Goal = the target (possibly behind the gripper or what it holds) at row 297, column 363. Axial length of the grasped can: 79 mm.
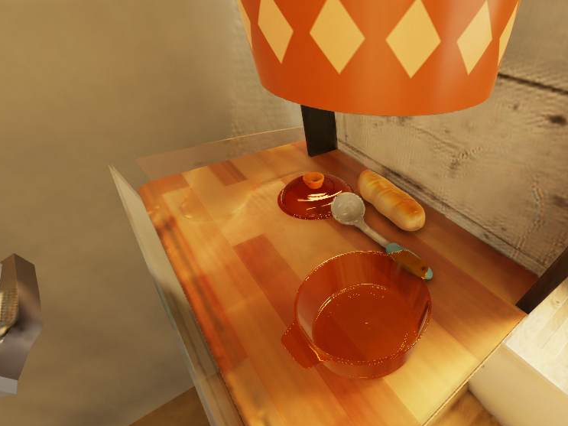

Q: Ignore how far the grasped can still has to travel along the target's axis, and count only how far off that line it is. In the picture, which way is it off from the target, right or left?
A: right
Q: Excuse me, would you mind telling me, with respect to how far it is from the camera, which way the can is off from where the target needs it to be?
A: Too far from the camera
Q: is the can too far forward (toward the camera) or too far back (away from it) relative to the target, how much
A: too far back, 7.3 mm
